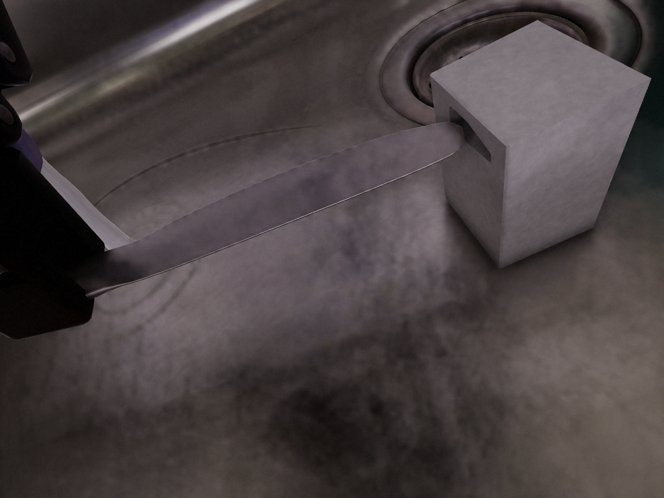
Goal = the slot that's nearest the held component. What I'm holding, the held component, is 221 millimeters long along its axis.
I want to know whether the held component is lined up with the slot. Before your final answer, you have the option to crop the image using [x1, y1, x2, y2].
[210, 0, 510, 300]
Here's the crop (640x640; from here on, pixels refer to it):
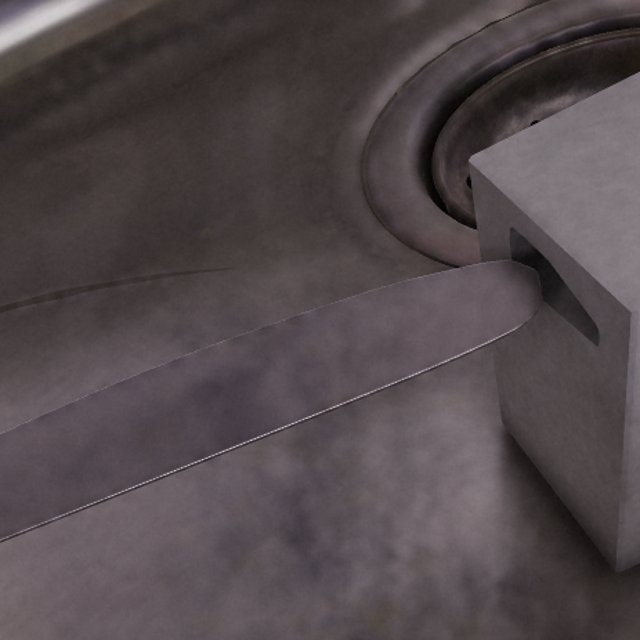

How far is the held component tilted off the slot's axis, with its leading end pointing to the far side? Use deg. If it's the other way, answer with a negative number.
-1

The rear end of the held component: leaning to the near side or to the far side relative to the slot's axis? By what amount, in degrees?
far side, 1°

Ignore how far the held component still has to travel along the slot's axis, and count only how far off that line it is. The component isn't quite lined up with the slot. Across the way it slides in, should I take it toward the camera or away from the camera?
toward

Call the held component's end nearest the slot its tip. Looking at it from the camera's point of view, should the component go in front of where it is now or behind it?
front

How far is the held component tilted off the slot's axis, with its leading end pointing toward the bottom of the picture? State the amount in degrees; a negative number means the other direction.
4

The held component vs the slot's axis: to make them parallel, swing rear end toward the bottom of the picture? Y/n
yes

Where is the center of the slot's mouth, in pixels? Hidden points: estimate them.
(551, 287)

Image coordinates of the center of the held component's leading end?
(540, 276)

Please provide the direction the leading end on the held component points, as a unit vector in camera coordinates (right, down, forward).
[0.93, -0.35, -0.10]

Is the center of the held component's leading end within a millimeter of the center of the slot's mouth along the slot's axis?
yes

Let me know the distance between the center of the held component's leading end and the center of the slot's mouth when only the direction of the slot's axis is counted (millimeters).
0 mm

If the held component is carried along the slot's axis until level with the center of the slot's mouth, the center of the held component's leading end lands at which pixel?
(543, 275)

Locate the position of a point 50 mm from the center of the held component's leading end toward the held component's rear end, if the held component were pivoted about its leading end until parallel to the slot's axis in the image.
(158, 460)
